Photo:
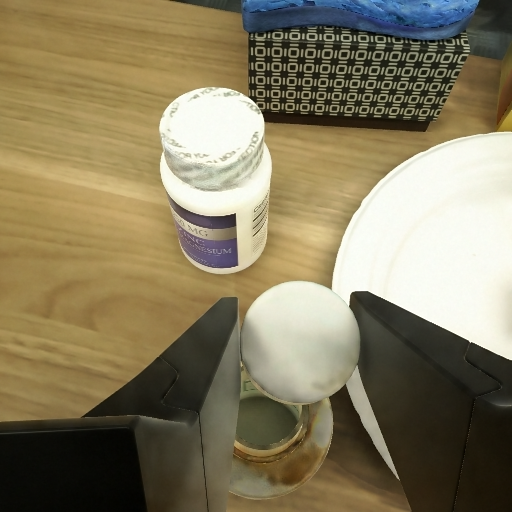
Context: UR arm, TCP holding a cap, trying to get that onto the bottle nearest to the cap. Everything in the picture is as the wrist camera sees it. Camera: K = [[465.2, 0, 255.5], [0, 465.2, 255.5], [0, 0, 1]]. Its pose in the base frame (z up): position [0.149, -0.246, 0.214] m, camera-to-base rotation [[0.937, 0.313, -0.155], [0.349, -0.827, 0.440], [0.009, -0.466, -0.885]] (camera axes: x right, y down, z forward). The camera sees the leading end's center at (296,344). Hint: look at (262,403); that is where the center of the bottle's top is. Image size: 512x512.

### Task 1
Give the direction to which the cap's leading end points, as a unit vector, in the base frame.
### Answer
[-0.06, 0.19, -0.98]
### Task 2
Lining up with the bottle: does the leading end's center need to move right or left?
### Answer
left
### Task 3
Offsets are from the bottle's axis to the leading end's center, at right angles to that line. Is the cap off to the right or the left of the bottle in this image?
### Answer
The right
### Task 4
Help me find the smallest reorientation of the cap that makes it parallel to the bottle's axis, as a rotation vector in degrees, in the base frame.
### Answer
[-11, -3, 0]
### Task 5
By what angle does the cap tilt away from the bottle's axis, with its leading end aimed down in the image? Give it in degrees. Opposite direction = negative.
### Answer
-11
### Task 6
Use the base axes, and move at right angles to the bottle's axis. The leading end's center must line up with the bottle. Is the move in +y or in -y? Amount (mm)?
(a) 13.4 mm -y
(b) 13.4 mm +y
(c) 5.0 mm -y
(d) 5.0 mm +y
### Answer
a
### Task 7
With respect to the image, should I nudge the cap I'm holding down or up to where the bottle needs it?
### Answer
down
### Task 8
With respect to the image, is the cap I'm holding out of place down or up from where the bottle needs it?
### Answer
up
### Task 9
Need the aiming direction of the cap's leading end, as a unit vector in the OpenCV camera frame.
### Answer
[0.00, 0.28, 0.96]
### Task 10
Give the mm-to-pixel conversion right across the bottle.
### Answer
4.0
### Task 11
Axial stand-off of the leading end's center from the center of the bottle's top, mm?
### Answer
Can't tell exactly when looking along the axis: probably 1 to 14 mm. A look from the side would settle it.
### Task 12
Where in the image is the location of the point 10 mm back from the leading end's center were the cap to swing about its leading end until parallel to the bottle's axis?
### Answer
(300,331)
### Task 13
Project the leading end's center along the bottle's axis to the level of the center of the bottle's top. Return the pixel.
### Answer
(292,358)
